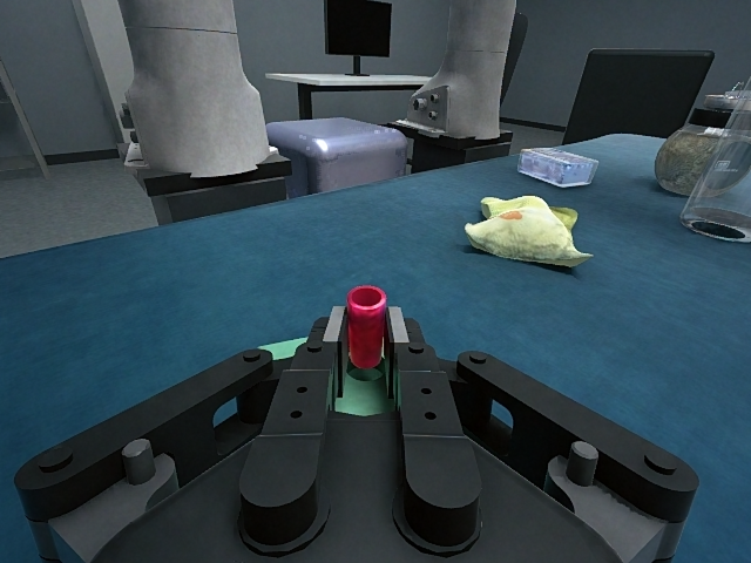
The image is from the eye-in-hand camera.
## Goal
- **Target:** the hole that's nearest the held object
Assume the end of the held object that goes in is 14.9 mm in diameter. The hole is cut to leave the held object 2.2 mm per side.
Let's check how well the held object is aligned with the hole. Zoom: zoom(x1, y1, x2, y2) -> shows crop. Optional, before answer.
zoom(300, 280, 440, 420)
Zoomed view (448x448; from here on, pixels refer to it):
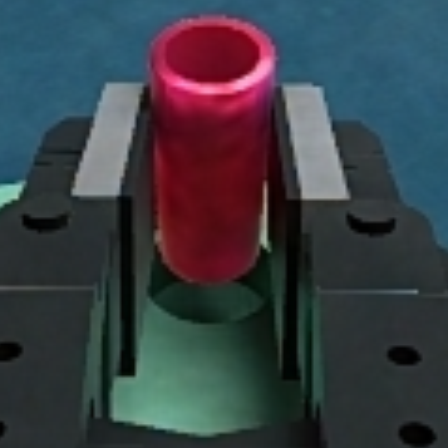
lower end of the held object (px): (210, 248)
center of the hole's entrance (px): (209, 272)
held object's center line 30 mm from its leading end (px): (211, 87)
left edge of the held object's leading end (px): (159, 247)
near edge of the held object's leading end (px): (208, 287)
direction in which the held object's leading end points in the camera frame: [-0.02, 0.82, 0.58]
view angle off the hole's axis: 45 degrees
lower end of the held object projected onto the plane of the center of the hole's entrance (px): (209, 258)
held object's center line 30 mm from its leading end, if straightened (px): (215, 78)

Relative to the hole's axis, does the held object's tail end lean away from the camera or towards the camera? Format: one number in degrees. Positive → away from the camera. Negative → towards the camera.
-4

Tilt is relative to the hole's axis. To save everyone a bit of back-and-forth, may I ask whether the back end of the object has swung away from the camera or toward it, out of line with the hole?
Toward

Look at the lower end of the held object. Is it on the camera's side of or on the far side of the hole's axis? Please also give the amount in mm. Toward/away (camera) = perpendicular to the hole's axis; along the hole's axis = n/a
far side, 2.8 mm

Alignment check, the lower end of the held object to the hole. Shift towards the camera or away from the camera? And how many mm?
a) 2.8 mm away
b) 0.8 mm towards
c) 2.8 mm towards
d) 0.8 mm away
c
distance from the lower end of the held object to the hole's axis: 2.8 mm
